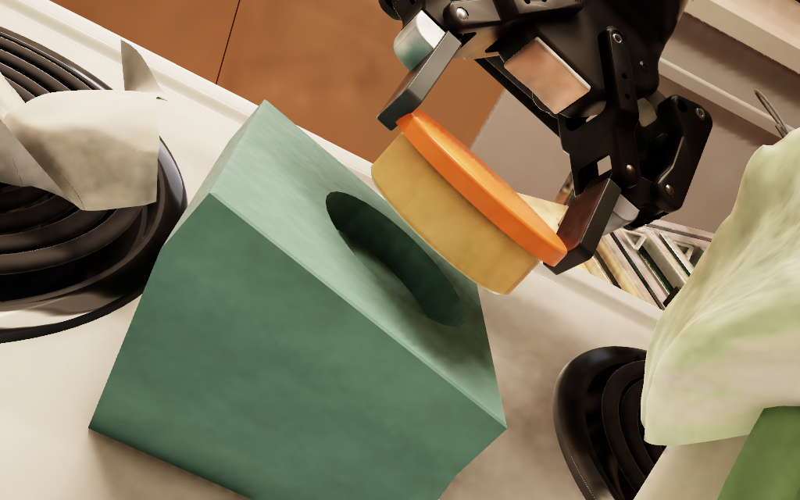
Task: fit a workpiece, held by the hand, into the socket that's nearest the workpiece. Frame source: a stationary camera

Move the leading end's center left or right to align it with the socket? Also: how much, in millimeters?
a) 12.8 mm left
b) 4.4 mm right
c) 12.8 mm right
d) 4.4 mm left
d
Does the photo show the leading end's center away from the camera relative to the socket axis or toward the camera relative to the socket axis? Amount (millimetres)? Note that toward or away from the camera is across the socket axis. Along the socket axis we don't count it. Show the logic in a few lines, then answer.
Leading end at x=437, y=232, socket at x=397, y=257
Gap along the axis ≈ 20.2 mm
Pushed straight in, it lands at x=400, y=270
Its miss has a component of 6.8 px toward the camera
Scale that way ≈ 0.76 px/mm
Offset = 6.8 / 0.76 = 8.9 mm
So: 8.9 mm toward
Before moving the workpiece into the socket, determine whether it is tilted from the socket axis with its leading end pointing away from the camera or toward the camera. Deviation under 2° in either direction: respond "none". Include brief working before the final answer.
Leading end at x=437, y=232
20 mm back along its center line: x=474, y=192
If it were straight, that would be at x=475, y=193
The difference has a component of 0.7 px away from the camera
At about 0.49 px/mm, that's 0.7 / 0.49 = 1.4 mm
Its tail end leans asin(1.4 / 20) = 4° that way, so its leading end points toward the camera
So: toward
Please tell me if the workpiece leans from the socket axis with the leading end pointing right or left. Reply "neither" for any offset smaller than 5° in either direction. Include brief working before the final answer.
Leading end at x=437, y=232
20 mm back along its center line: x=474, y=192
If it were straight, that would be at x=475, y=193
The difference has a component of 1.3 px left
At about 2.78 px/mm, that's 1.3 / 2.78 = 0.5 mm
Its tail end leans asin(0.5 / 20) = 1° that way, so its leading end points right
So: neither
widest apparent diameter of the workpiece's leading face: 185 px
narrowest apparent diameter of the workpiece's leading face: 30 px
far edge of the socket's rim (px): x=414, y=240
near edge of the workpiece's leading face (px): x=426, y=244
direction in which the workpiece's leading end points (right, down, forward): [-0.66, 0.72, 0.20]
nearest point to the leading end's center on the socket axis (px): x=433, y=220
